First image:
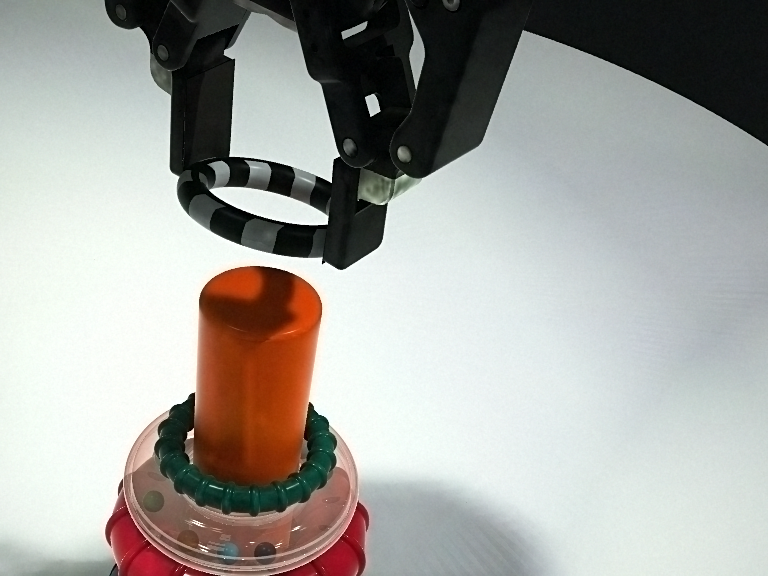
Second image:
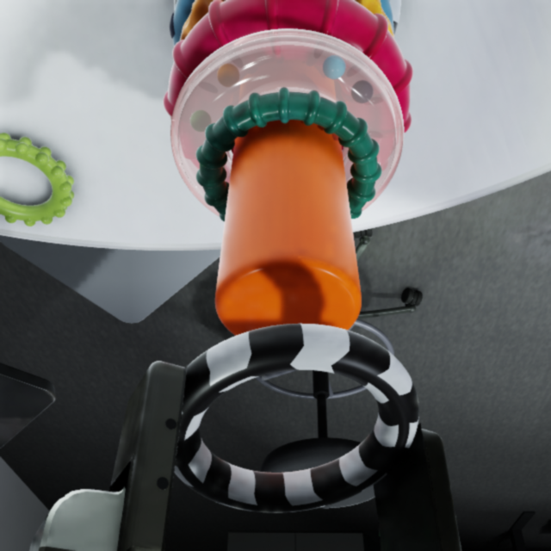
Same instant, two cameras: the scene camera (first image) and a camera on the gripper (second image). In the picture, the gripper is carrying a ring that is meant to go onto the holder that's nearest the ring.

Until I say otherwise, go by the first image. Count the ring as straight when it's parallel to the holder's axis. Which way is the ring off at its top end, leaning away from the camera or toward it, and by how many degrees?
Away from the camera, 10°
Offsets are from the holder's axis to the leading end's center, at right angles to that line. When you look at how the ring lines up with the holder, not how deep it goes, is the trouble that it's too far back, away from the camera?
Yes
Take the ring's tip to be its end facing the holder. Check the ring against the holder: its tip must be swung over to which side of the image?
Right
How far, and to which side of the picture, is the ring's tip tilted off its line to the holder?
9° to the left
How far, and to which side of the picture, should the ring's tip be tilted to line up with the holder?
9° to the right
